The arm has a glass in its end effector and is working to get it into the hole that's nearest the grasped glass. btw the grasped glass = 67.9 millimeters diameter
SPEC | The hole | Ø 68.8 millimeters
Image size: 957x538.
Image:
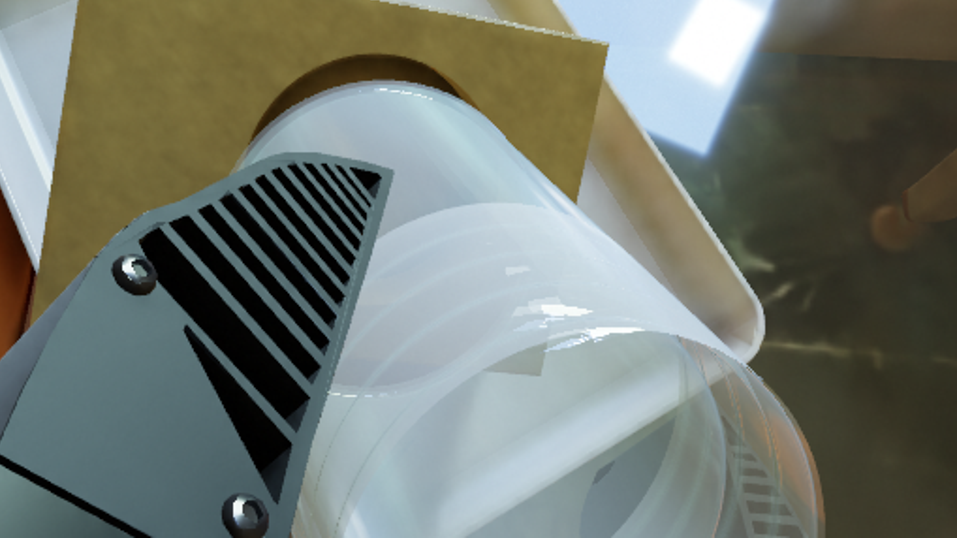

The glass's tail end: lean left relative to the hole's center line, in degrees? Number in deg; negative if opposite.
-1

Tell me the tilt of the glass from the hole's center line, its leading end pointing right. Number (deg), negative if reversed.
-1

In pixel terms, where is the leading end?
x=380, y=241

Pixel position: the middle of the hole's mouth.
x=374, y=182

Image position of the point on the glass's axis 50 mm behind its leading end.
x=430, y=321

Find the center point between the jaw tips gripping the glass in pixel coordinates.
x=494, y=317

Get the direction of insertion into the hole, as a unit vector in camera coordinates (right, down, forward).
[-0.25, -0.16, 0.95]

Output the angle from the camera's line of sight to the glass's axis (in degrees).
18°

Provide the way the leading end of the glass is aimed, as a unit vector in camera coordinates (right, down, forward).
[-0.27, -0.15, 0.95]

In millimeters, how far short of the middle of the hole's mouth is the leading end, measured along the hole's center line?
Can't tell exactly when looking along the axis: probably 45 to 73 mm. A side view would settle it.

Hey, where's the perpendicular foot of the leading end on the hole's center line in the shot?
x=413, y=241

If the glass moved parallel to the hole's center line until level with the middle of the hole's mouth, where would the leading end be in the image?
x=348, y=182
